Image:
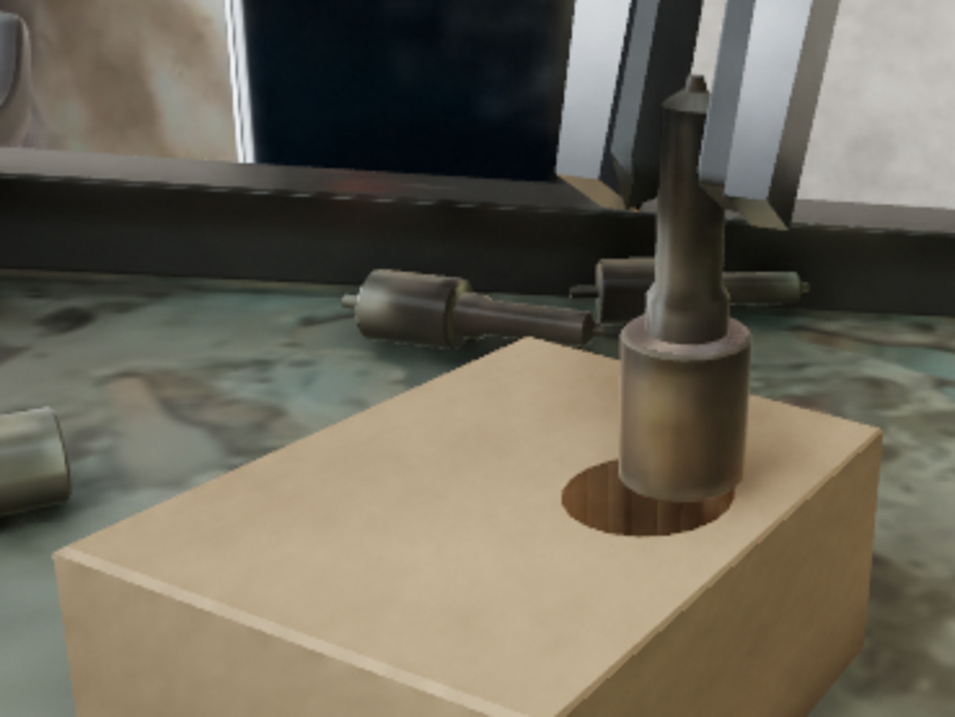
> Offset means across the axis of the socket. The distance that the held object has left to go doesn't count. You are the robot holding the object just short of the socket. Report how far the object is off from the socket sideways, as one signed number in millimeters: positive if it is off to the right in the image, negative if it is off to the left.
+3 mm
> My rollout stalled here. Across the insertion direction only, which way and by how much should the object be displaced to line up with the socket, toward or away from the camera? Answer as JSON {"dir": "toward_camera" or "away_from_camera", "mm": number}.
{"dir": "toward_camera", "mm": 4}
